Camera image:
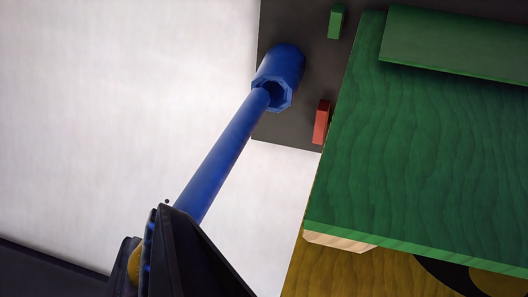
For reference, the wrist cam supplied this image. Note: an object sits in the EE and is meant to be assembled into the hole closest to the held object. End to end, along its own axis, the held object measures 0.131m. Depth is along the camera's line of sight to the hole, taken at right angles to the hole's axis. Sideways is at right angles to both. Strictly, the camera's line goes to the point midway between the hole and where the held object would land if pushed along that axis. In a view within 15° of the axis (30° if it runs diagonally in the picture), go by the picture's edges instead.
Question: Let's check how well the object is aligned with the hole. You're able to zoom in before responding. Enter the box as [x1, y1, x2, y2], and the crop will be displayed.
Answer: [220, 50, 320, 150]
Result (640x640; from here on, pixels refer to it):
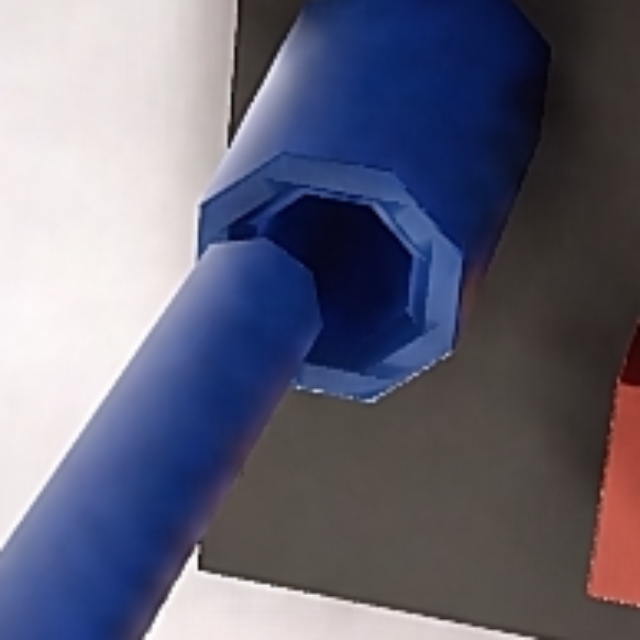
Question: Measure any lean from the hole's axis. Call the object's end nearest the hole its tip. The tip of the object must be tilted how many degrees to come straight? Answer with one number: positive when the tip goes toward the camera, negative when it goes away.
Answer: +11.0°
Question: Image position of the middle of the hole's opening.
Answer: (327, 279)
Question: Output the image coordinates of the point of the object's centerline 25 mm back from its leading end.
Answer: (173, 429)
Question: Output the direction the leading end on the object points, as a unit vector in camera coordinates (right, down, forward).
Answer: [0.20, -0.41, 0.89]
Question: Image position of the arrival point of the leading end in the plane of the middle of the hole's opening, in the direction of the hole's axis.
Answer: (271, 269)
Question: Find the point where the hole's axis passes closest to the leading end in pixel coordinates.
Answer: (316, 301)
